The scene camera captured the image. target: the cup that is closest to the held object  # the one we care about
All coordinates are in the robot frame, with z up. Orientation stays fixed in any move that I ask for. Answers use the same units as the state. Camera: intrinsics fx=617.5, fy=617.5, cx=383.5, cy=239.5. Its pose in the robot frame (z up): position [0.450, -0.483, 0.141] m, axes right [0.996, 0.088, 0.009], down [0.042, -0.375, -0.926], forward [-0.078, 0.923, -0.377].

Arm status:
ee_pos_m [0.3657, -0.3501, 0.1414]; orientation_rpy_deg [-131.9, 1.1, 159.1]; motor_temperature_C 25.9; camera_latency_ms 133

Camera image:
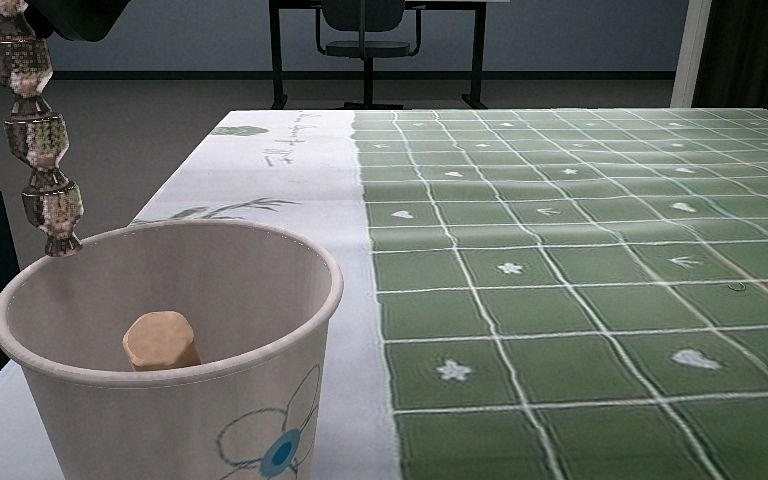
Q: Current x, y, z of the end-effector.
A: [0.3657, -0.3501, 0.1414]

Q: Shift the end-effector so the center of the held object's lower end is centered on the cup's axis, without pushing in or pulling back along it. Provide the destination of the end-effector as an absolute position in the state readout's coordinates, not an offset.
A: [0.3960, -0.3553, 0.1414]

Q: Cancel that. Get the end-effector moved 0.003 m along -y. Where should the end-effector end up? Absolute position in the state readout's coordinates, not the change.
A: [0.3657, -0.3531, 0.1414]
